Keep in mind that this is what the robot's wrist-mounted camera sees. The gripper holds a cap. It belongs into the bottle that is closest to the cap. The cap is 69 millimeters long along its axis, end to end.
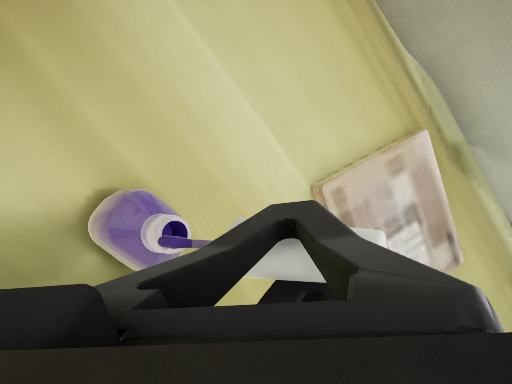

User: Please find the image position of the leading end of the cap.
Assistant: (160, 241)
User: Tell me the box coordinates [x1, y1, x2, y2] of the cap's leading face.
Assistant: [156, 235, 164, 247]
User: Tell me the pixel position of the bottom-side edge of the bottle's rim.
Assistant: (173, 248)
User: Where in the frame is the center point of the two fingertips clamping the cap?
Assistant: (304, 235)
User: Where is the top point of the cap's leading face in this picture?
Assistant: (161, 234)
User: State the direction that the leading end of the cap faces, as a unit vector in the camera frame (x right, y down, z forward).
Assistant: [-0.91, -0.02, 0.41]
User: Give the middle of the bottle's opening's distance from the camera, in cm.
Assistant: 15.3 cm
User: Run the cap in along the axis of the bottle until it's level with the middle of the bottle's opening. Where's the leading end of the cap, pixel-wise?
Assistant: (157, 240)
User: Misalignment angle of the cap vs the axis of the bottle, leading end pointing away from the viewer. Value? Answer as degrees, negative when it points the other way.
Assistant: -31
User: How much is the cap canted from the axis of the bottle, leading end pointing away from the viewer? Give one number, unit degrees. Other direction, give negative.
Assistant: -31
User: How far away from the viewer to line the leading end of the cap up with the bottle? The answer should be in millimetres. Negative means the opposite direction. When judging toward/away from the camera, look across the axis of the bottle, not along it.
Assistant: +5.6
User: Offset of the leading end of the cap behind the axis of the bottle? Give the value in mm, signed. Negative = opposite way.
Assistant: -5.6
